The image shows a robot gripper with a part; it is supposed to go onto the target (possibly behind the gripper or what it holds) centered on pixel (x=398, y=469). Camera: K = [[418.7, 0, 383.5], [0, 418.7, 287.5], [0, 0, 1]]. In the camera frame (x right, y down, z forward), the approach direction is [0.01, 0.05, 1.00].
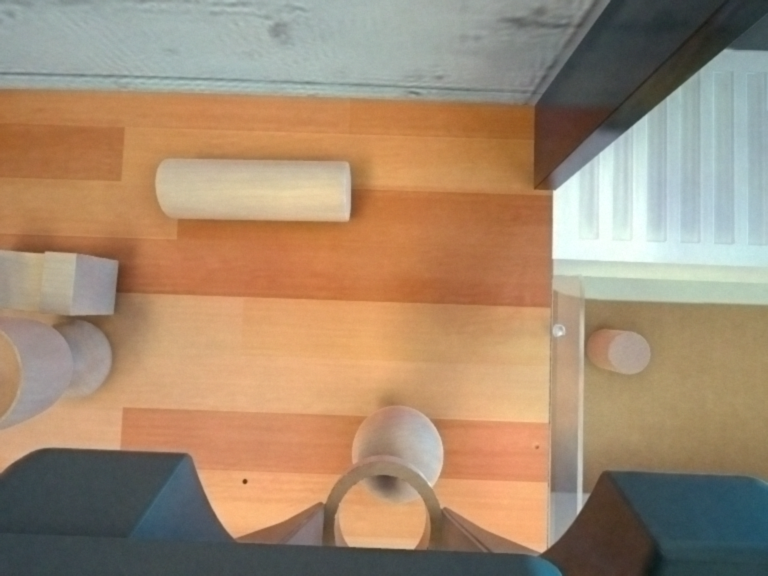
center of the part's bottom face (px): (382, 514)
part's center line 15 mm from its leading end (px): (382, 526)
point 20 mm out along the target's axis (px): (400, 491)
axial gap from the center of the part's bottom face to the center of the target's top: 14.0 mm
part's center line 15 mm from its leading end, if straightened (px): (382, 536)
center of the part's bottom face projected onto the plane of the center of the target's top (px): (382, 497)
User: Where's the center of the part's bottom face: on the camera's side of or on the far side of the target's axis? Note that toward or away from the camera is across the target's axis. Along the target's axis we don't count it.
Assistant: far side
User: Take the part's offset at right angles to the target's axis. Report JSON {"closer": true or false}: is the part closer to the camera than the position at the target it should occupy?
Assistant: {"closer": false}
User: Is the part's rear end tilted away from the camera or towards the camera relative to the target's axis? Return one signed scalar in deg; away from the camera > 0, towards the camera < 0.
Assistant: -12
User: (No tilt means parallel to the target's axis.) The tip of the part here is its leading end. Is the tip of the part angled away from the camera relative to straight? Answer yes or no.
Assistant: yes
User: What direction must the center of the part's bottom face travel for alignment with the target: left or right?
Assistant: right
